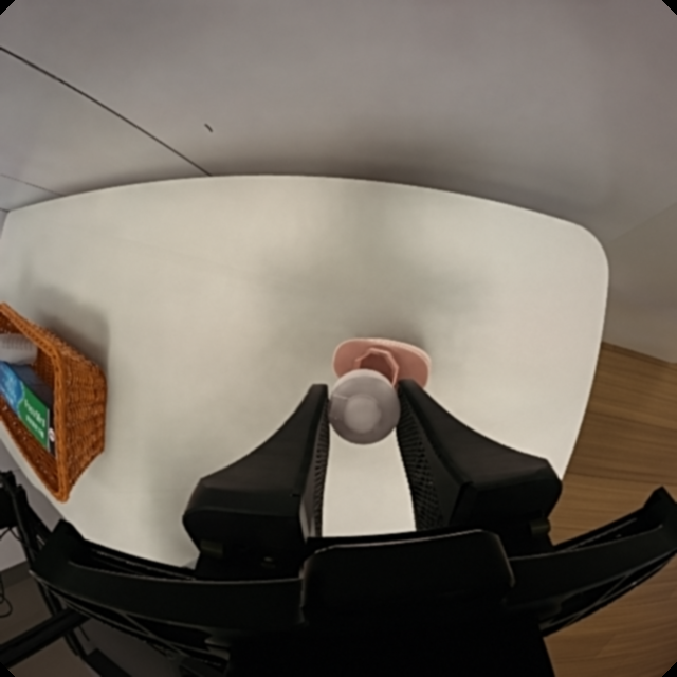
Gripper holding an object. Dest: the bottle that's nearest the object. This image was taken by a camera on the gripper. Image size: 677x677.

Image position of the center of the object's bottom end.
(362, 400)
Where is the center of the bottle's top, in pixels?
(371, 373)
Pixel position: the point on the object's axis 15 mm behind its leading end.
(364, 412)
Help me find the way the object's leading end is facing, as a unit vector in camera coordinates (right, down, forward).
[0.05, -0.08, 1.00]
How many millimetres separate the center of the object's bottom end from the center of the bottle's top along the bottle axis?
Can't tell exactly from nearly end-on: probably 3 to 18 mm. A side view would help.
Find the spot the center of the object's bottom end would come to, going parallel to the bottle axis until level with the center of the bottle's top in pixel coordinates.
(367, 396)
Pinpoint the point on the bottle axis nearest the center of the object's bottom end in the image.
(367, 375)
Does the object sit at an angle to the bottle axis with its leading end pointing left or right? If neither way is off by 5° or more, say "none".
left
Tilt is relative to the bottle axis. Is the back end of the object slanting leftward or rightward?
It slants rightward.
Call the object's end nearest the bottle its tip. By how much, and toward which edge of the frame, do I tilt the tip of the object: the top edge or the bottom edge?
5.2° toward the bottom edge
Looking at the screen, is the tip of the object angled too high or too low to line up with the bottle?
Too high
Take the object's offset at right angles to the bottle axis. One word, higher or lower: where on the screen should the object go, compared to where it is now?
higher
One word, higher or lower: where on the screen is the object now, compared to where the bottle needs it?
lower
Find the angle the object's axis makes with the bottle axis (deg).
13.6°
